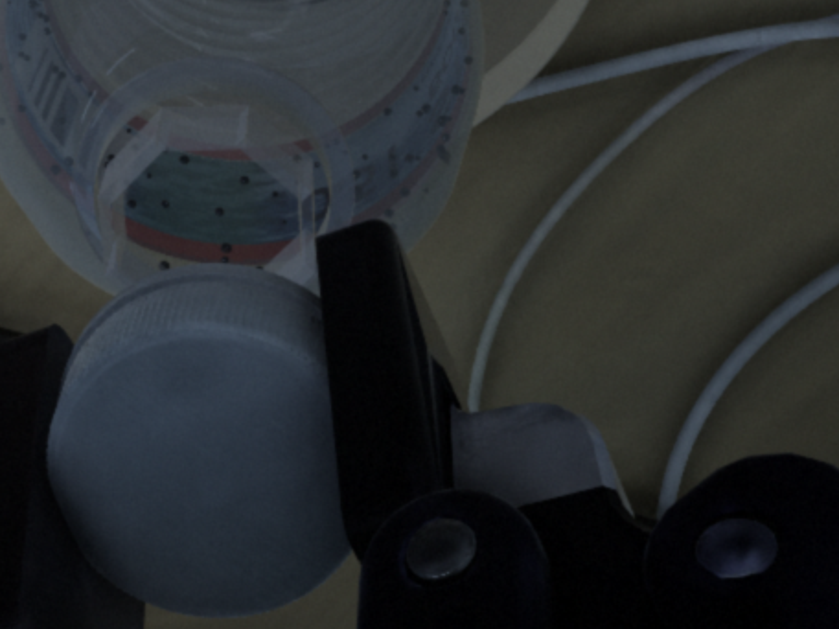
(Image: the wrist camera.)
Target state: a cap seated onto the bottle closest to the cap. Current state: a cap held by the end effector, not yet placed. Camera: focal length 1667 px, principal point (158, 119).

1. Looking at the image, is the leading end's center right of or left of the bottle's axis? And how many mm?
right, 3 mm

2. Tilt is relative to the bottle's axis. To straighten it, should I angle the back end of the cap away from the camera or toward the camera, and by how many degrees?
Away from the camera, 6 degrees

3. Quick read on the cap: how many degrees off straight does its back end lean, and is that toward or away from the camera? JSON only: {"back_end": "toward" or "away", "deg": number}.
{"back_end": "toward", "deg": 6}

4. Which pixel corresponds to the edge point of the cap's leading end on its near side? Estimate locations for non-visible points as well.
(240, 263)

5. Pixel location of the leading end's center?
(221, 412)

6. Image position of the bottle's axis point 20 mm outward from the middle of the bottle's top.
(193, 333)

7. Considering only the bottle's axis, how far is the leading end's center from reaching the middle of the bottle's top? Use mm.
26 mm

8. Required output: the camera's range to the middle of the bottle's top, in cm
17.1 cm

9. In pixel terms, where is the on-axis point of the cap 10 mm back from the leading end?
(209, 466)

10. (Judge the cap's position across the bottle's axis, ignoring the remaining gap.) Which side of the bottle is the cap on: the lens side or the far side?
the far side

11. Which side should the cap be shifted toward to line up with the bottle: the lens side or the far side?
the lens side

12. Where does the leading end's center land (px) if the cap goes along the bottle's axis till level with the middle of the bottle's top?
(234, 276)

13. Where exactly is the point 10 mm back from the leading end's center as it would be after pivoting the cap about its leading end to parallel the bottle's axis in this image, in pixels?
(214, 477)

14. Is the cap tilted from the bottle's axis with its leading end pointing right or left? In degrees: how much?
right, 3°

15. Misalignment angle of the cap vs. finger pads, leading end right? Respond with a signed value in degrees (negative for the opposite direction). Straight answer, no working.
0
